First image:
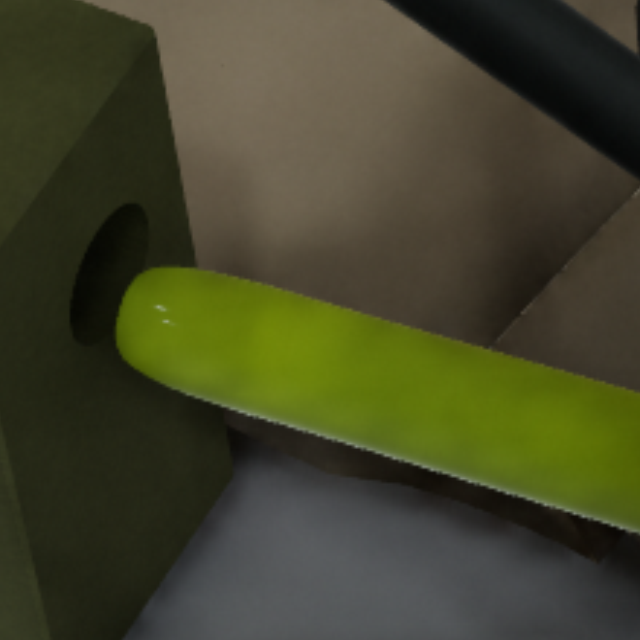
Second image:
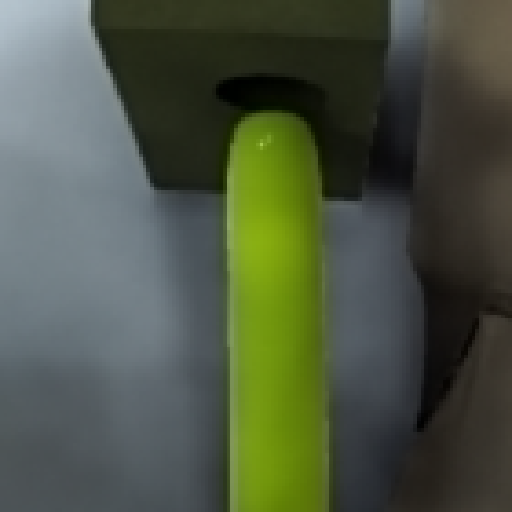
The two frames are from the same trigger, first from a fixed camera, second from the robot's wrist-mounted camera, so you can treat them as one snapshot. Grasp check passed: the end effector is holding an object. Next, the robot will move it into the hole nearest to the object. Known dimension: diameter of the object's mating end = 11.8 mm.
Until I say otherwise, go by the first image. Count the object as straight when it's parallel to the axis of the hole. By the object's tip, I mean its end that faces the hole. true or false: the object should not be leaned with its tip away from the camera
false
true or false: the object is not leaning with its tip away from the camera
true
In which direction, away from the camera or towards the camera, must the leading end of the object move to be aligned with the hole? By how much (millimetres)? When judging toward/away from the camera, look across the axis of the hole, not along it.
4 mm towards
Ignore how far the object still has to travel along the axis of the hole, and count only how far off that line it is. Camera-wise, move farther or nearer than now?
Nearer
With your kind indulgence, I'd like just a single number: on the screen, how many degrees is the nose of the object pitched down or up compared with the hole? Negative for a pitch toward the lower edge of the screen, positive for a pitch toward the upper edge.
-5°
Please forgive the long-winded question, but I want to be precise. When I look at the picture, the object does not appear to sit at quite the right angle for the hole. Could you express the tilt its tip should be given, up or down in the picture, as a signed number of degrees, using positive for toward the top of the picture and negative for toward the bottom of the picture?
+5°
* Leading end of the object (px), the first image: [131, 312]
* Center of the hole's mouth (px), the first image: [109, 274]
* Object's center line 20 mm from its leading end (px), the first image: [329, 370]
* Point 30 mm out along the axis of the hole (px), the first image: [398, 385]
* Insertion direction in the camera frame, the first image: [-0.84, -0.32, 0.43]
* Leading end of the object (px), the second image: [272, 119]
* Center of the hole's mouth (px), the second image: [271, 94]
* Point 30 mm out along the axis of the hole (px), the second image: [257, 331]
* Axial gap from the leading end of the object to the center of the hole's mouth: 2 mm
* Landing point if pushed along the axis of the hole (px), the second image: [272, 107]
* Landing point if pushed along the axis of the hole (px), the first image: [116, 306]
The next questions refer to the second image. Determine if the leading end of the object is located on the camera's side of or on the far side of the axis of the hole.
Far side
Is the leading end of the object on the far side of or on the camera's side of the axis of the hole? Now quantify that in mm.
5 mm to the far side
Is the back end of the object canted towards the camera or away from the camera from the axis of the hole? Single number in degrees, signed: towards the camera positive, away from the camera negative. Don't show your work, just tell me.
1
